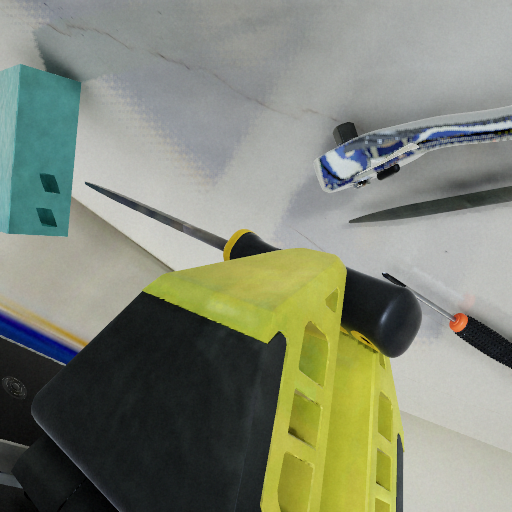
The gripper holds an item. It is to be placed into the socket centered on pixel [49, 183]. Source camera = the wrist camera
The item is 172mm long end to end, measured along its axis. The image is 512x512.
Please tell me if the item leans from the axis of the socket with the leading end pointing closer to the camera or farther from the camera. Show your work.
Leading end at (85, 182)
50 mm back along its center line: (137, 206)
If it were straight, that would be at (143, 188)
The difference has a component of 3.7 px closer to the camera
At about 2.19 px/mm, that's 3.7 / 2.19 = 1.7 mm
Its tail end leans asin(1.7 / 50) = 2° that way, so its leading end points farther from the camera
So: farther
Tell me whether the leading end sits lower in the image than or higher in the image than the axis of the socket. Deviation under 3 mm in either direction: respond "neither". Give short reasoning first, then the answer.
Leading end at (85, 182), socket at (49, 183)
Gap along the axis ≈ 24.6 mm
Pushed straight in, it lands at (63, 180)
Its miss has a component of 3.9 px up in the image
Scale that way ≈ 1.99 px/mm
Offset = 3.9 / 1.99 = 2.0 mm
So: neither
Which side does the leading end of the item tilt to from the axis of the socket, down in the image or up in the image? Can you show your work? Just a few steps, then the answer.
Leading end at (85, 182)
50 mm back along its center line: (137, 206)
If it were straight, that would be at (143, 188)
The difference has a component of 18.6 px down in the image
At about 2.51 px/mm, that's 18.6 / 2.51 = 7.4 mm
Its tail end leans asin(7.4 / 50) = 9° that way, so its leading end points up in the image
So: up
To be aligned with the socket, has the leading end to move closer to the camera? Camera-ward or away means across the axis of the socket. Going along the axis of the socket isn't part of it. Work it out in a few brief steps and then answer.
Leading end at (85, 182), socket at (49, 183)
Gap along the axis ≈ 24.6 mm
Pushed straight in, it lands at (63, 180)
Its miss has a component of 14.1 px farther from the camera
Scale that way ≈ 2.0 px/mm
Offset = 14.1 / 2.0 = 7.0 mm
So: yes
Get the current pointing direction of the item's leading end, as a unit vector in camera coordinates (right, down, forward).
[-0.67, -0.30, 0.68]
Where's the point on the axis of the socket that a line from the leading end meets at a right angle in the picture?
(71, 185)
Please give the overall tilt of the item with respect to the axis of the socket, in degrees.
9°
